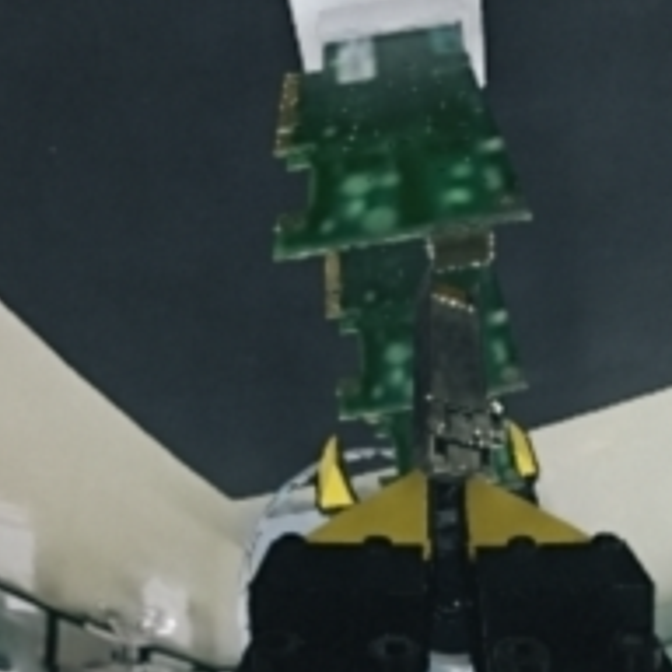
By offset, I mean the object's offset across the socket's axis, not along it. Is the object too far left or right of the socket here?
left
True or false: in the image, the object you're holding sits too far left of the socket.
True
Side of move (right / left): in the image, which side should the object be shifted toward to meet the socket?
Right
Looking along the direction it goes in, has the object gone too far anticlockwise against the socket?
No
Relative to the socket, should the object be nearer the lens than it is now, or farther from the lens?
Nearer
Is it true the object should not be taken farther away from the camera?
Yes
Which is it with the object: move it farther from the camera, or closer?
Move it closer to the camera, 5.1 mm.
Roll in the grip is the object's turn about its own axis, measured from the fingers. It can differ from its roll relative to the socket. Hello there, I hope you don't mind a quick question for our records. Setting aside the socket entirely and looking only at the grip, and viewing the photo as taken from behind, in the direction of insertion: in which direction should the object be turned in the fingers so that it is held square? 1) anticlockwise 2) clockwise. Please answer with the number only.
1
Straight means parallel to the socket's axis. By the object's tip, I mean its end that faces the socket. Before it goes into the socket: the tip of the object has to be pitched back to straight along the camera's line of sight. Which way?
Toward the lens
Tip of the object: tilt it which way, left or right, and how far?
7° to the left
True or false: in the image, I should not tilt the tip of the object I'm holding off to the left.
False
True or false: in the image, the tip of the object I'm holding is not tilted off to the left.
True
